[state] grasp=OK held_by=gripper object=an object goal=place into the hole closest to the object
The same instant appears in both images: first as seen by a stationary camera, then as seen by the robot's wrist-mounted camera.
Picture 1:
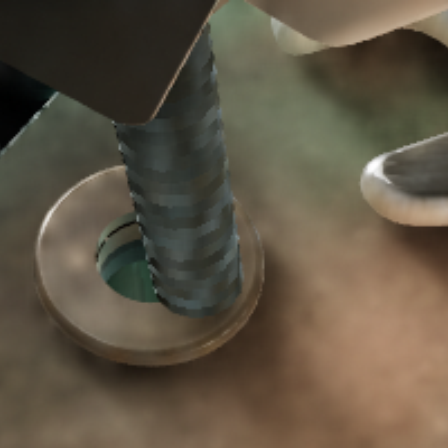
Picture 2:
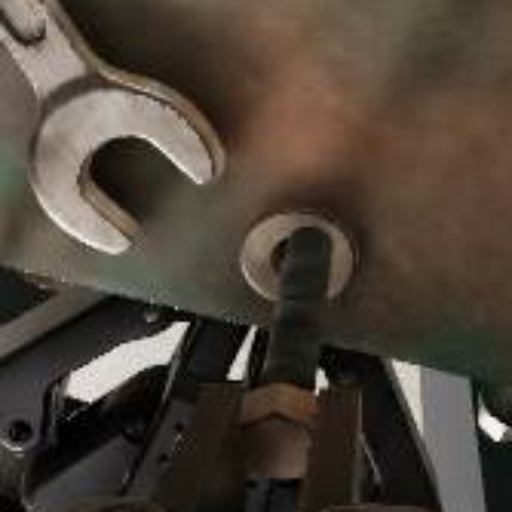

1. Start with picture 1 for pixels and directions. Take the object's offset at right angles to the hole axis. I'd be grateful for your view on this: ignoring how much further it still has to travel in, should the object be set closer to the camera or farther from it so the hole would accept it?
farther

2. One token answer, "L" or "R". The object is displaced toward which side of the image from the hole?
R

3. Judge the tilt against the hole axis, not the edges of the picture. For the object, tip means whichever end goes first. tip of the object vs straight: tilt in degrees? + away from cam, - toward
-5°

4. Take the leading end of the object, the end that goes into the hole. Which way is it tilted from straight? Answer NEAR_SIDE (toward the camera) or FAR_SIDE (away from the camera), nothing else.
NEAR_SIDE

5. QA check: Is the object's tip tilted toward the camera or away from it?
The tip is tilted 5° toward the camera.

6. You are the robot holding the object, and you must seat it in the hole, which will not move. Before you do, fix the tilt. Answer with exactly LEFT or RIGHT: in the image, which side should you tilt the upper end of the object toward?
RIGHT
